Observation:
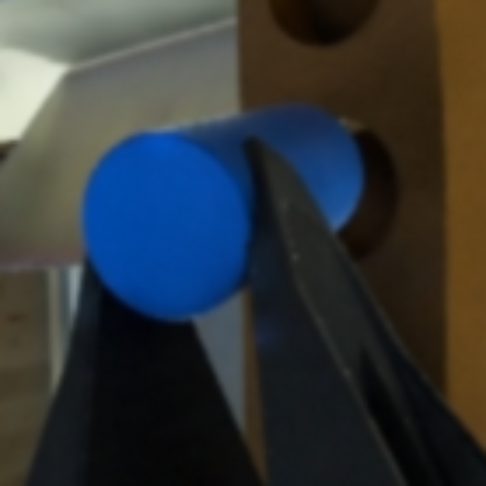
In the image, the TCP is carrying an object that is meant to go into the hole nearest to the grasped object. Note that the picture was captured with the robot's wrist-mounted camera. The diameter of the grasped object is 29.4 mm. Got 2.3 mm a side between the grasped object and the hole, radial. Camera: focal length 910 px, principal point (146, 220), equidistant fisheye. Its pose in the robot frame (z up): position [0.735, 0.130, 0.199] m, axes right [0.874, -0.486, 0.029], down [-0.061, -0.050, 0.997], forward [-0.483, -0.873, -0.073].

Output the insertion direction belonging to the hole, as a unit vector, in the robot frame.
[0.26, -0.97, 0.00]

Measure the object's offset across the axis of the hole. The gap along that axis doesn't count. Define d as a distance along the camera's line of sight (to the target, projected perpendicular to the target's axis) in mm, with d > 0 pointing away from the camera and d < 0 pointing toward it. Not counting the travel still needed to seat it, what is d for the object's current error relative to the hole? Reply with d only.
-3.4

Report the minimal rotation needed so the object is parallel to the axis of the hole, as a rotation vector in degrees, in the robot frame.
[-13, -4, 13]

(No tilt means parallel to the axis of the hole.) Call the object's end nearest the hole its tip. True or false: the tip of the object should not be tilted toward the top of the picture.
True

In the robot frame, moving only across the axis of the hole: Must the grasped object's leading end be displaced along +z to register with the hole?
yes

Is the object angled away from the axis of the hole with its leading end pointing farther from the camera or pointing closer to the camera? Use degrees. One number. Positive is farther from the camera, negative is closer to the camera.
16

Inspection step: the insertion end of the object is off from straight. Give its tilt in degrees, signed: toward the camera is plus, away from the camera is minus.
-16°

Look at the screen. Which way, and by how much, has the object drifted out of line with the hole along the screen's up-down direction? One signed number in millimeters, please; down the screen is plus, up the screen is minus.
-3.6 mm

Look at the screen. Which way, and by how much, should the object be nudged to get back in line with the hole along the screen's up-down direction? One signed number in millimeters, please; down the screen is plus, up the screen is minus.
+3.6 mm
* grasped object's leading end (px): (296, 172)
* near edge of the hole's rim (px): (397, 201)
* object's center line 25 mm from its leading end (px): (250, 191)
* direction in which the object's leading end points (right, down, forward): [0.49, -0.19, 0.85]
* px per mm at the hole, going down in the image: 4.3
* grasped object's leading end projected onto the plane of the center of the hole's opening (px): (346, 179)
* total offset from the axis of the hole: 4.9 mm
